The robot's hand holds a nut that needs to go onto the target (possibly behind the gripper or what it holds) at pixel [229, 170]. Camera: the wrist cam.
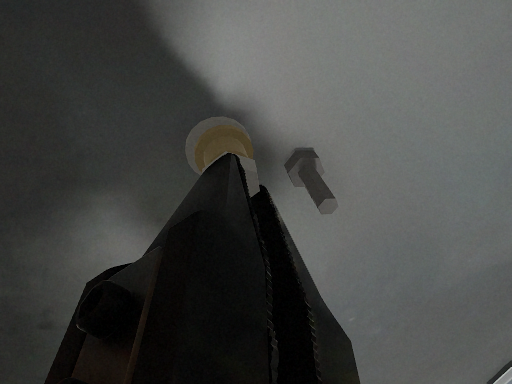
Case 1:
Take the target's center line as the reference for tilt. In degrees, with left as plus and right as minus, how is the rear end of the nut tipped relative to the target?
+8°
